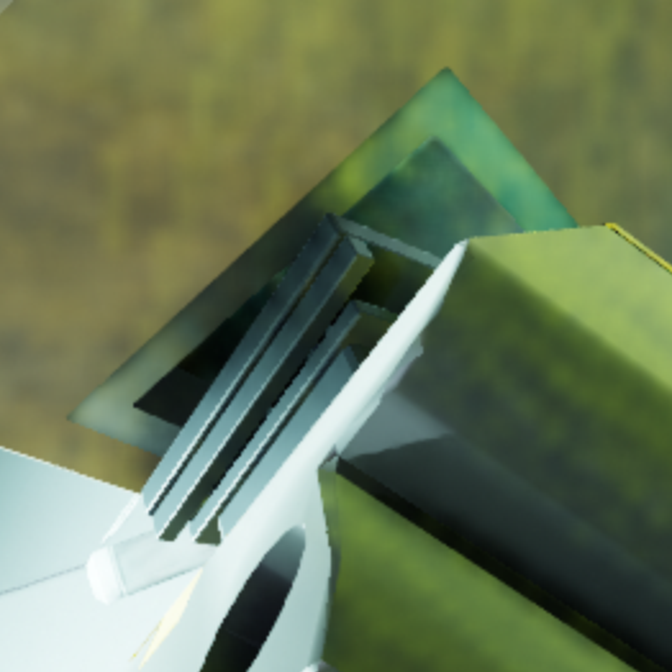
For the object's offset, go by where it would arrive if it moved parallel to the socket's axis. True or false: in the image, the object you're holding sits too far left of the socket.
True
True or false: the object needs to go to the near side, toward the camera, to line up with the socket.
True
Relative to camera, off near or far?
Far
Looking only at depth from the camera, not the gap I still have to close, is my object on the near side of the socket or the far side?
It's on the far side.
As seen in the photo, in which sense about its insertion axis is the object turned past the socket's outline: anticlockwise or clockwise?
anticlockwise
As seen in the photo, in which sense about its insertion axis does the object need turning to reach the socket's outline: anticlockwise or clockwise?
clockwise
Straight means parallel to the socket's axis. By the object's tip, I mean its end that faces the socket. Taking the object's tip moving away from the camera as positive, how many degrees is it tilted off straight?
5.4°
